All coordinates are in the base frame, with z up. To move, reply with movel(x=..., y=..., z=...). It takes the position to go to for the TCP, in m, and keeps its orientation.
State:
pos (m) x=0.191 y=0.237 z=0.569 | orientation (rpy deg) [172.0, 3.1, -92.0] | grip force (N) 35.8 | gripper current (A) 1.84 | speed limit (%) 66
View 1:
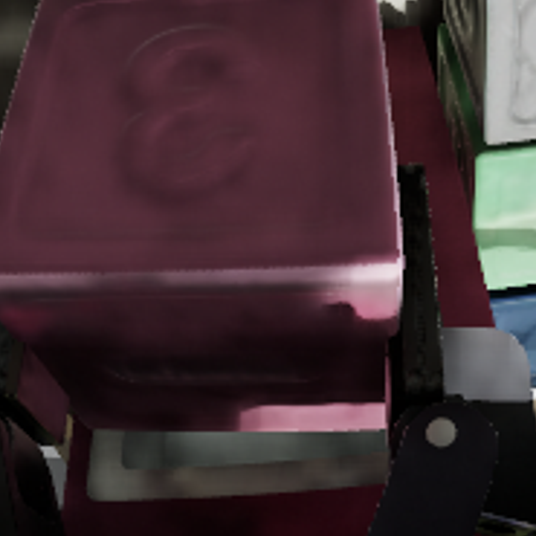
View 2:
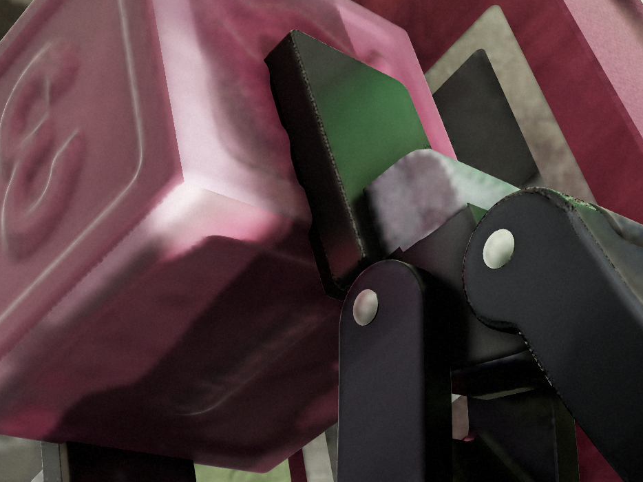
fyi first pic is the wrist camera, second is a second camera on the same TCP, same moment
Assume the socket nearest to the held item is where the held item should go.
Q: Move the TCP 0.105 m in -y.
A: movel(x=0.191, y=0.132, z=0.569)
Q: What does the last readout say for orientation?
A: [172.0, 3.1, -92.0]
